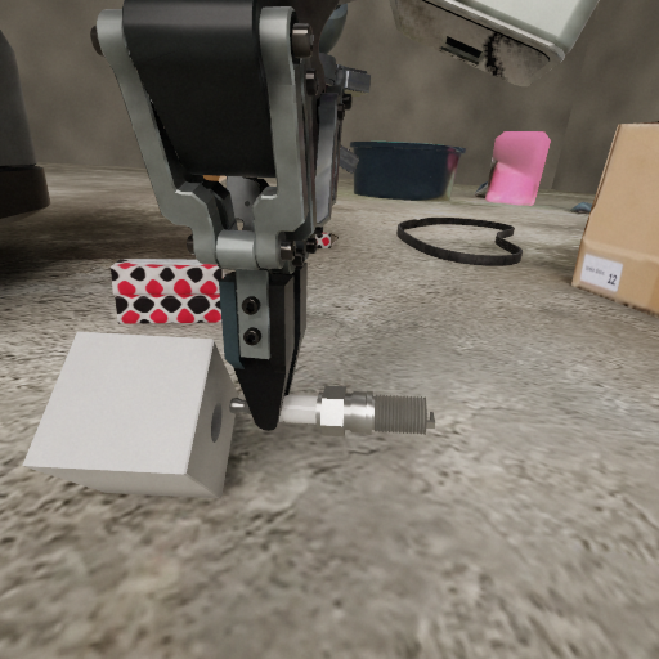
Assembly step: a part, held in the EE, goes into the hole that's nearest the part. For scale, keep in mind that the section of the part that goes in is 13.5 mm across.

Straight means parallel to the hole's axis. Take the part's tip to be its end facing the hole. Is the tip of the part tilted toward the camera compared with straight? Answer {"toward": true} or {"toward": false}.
{"toward": false}

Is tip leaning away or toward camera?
away

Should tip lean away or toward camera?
toward

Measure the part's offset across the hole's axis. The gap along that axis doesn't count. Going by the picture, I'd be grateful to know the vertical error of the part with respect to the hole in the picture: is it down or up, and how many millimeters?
Up, 6 mm

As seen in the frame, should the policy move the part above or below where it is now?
Below

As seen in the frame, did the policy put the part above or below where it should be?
Above

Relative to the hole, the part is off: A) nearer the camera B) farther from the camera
B

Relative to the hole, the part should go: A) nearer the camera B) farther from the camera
A
